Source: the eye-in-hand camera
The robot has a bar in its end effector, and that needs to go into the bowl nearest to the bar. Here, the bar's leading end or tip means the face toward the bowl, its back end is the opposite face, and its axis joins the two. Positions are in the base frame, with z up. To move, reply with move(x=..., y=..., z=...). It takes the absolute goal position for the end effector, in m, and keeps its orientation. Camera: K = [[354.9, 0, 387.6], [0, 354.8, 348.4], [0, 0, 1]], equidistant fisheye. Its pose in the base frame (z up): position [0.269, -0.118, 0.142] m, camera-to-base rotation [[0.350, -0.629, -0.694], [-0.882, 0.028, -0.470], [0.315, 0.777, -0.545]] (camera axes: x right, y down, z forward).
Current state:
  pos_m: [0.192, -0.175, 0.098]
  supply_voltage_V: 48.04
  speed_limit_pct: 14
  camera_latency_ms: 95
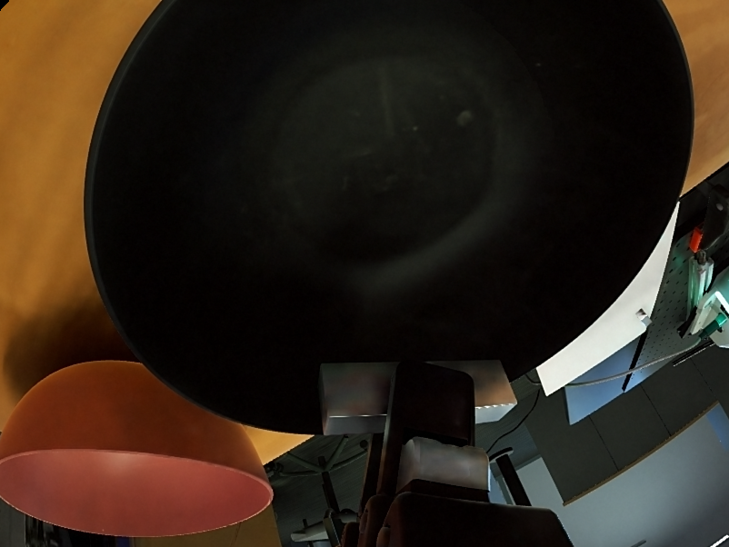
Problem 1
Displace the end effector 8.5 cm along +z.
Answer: move(x=0.192, y=-0.175, z=0.183)

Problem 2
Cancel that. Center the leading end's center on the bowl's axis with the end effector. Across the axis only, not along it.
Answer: move(x=0.228, y=-0.177, z=0.098)
